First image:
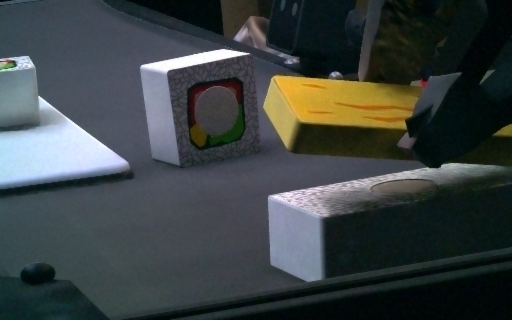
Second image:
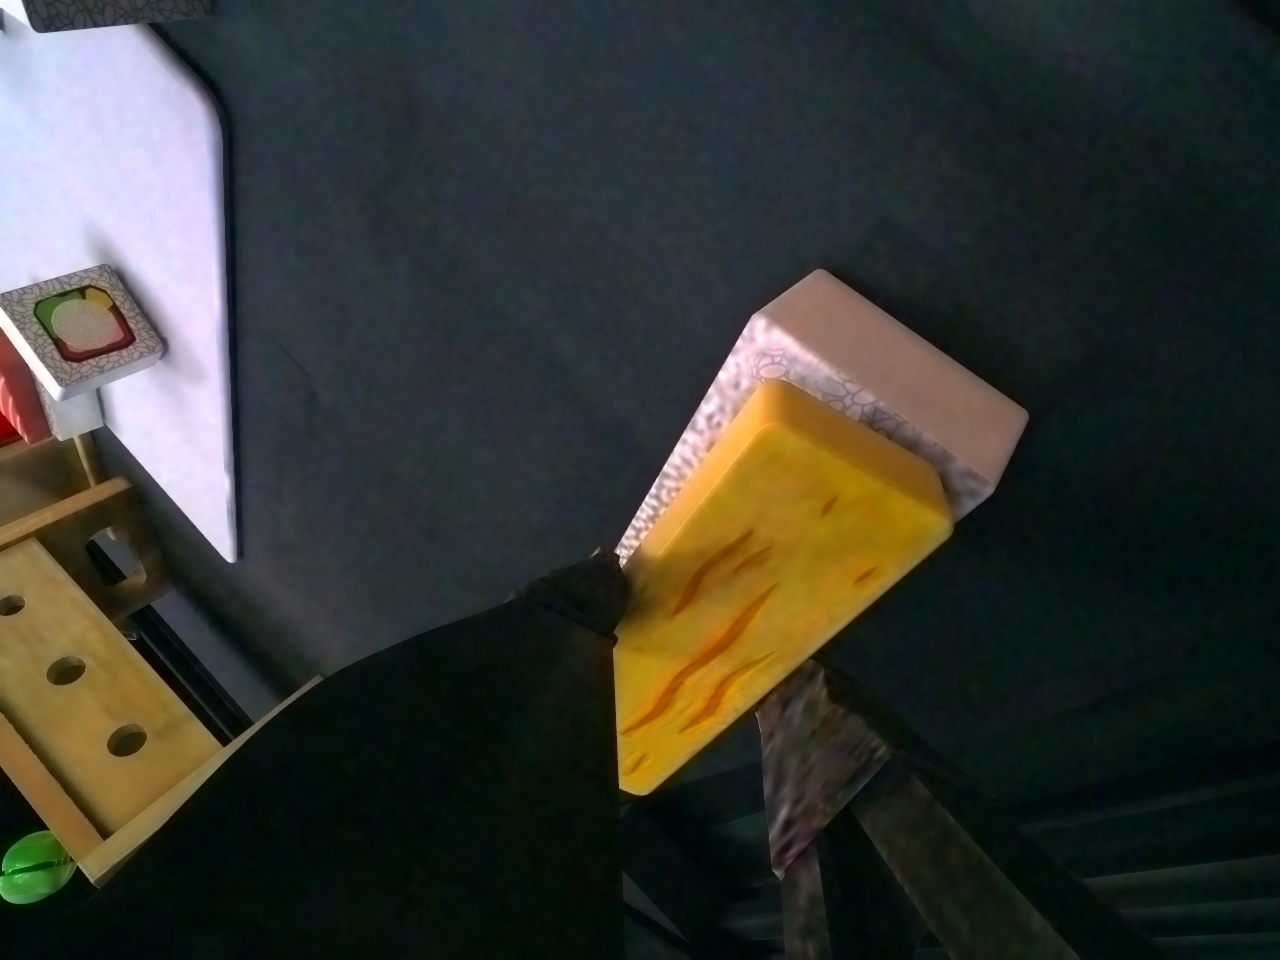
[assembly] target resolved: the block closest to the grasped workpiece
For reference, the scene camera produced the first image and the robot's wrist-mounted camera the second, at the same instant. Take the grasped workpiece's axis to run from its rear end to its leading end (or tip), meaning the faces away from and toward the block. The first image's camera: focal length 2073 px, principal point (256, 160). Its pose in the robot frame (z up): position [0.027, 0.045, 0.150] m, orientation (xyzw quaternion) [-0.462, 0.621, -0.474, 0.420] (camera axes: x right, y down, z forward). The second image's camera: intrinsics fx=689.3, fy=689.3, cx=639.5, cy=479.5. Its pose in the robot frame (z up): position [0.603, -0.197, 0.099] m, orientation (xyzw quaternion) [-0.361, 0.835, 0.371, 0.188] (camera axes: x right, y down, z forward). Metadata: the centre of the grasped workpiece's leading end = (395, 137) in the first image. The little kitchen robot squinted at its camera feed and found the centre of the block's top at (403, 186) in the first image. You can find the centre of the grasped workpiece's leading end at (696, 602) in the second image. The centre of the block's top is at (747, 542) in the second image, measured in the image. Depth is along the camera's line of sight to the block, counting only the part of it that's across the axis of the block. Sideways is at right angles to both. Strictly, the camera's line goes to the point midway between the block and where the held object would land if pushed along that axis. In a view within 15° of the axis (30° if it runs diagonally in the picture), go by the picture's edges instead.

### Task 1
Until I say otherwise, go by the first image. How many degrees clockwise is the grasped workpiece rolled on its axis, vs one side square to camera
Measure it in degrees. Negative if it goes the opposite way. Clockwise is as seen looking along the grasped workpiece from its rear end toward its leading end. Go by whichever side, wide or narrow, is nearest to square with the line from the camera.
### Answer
-30
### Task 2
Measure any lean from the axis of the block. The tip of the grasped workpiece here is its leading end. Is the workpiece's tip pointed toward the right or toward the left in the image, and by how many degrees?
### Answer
Toward the left, 20°
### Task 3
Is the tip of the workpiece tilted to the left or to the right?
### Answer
The tip is tilted to the left.
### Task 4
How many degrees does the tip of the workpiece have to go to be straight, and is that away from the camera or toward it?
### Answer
18°, toward the camera
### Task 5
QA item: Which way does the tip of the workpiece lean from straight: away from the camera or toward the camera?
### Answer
The tip leans 18° away from the camera.
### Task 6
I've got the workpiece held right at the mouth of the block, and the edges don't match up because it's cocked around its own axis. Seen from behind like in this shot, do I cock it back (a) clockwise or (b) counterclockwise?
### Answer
b
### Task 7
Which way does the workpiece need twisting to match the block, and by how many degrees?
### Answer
Counterclockwise, 4°
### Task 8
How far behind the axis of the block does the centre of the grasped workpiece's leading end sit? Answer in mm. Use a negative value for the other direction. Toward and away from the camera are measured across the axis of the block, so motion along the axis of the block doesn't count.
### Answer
-0.9
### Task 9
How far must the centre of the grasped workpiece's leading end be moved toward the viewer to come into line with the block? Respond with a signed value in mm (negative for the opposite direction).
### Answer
-0.9
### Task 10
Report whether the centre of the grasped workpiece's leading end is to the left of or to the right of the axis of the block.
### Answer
left
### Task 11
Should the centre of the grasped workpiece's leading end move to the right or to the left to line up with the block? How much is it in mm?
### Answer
1.3 mm right
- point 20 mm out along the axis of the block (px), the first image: (398, 118)
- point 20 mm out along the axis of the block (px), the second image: (680, 618)
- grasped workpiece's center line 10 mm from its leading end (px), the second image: (690, 656)
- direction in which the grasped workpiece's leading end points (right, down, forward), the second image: [0.15, -0.60, 0.79]
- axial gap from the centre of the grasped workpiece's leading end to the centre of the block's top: 14.7 mm
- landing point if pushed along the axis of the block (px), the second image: (744, 548)
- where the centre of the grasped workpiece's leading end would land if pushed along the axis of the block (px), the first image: (398, 187)
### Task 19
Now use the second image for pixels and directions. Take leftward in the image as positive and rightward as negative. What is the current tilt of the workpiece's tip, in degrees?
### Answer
25°
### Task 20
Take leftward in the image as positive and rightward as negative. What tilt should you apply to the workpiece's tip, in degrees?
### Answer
-25°
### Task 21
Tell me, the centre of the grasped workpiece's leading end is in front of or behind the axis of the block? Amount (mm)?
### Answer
1.6 mm behind
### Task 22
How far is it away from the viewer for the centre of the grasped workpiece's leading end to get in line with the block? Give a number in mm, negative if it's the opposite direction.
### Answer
-1.6
